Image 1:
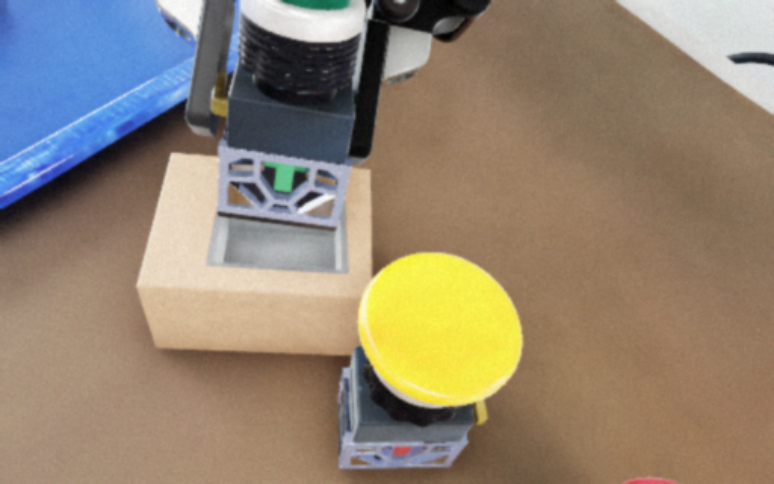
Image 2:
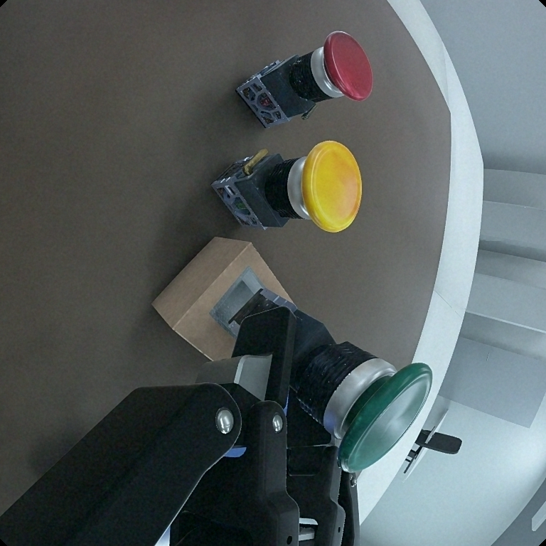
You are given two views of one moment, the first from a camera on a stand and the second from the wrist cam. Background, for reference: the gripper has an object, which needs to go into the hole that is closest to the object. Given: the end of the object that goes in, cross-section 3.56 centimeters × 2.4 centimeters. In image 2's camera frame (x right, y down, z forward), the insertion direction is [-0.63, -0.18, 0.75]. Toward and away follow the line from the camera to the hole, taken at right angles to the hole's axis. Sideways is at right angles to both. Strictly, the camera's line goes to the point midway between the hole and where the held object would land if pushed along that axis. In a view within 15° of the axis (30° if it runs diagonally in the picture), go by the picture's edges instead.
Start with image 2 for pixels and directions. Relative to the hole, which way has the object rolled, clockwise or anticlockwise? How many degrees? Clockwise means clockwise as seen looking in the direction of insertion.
1° clockwise
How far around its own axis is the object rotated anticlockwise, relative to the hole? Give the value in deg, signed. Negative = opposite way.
-1
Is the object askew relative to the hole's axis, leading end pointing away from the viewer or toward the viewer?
Away
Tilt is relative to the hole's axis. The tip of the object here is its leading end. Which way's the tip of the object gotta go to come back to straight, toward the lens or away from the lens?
Toward
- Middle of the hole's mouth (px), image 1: [281, 231]
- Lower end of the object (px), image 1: [280, 201]
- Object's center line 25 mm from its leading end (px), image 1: [289, 134]
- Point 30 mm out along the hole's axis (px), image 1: [283, 166]
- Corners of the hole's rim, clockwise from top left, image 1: [225, 194], [342, 203], [341, 269], [213, 262]
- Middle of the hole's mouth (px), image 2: [252, 314]
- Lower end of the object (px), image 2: [264, 326]
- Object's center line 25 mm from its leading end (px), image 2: [292, 350]
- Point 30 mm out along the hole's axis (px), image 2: [291, 335]
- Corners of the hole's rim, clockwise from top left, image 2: [249, 270], [284, 316], [255, 353], [211, 312]
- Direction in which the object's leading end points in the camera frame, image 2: [-0.50, -0.23, 0.83]
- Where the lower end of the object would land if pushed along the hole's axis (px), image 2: [249, 319]
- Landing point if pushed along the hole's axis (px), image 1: [280, 225]
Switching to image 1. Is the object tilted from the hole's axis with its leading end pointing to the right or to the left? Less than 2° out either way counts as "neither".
Left
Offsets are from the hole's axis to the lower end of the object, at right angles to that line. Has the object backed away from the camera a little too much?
Yes
